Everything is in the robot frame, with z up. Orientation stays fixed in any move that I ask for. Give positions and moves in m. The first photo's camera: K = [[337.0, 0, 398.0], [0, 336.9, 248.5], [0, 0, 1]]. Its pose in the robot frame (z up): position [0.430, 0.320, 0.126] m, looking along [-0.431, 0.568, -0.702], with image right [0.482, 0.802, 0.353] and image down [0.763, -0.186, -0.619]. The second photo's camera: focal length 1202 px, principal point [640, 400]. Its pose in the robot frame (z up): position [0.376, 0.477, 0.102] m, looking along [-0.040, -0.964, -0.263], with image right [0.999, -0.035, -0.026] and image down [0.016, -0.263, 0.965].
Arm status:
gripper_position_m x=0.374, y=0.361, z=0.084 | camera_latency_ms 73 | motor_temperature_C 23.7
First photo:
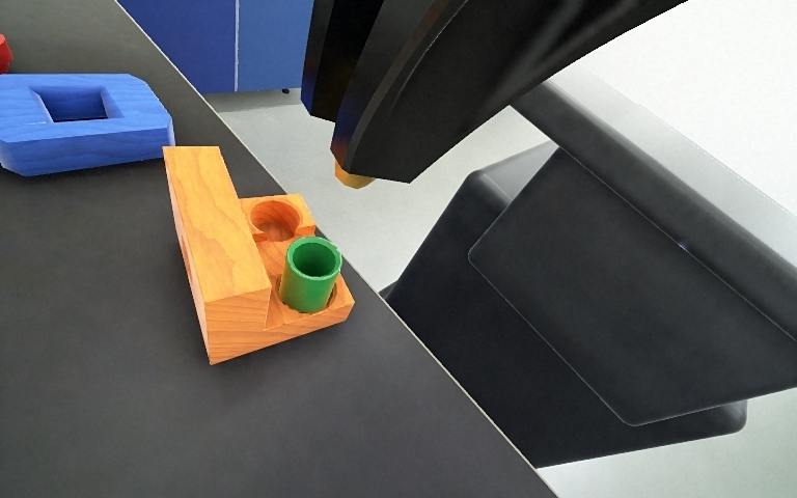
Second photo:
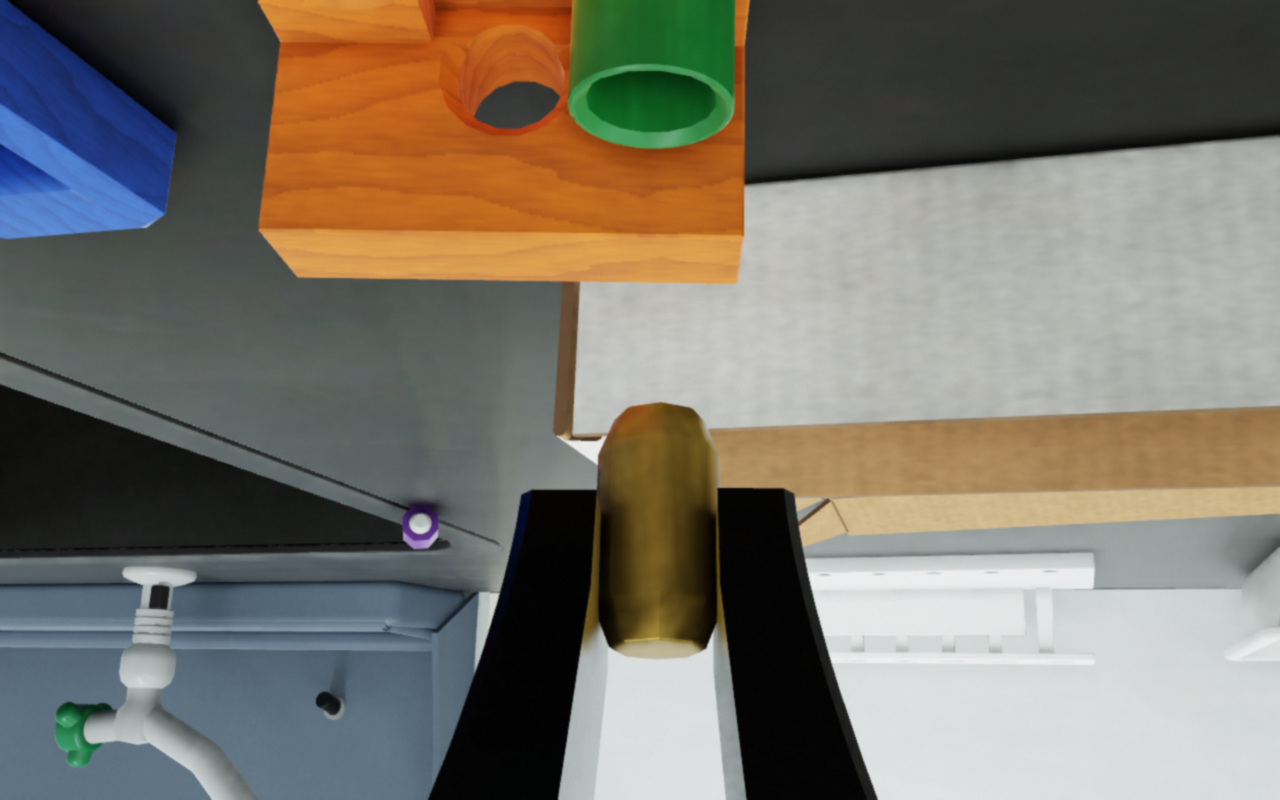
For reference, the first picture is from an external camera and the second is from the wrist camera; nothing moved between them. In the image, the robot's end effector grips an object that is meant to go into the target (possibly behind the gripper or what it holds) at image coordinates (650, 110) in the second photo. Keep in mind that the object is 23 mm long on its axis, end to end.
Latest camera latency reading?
73 ms
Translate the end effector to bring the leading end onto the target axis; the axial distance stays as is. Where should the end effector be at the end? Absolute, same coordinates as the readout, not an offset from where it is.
x=0.372, y=0.359, z=0.084
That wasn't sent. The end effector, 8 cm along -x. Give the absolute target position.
x=0.294, y=0.361, z=0.084
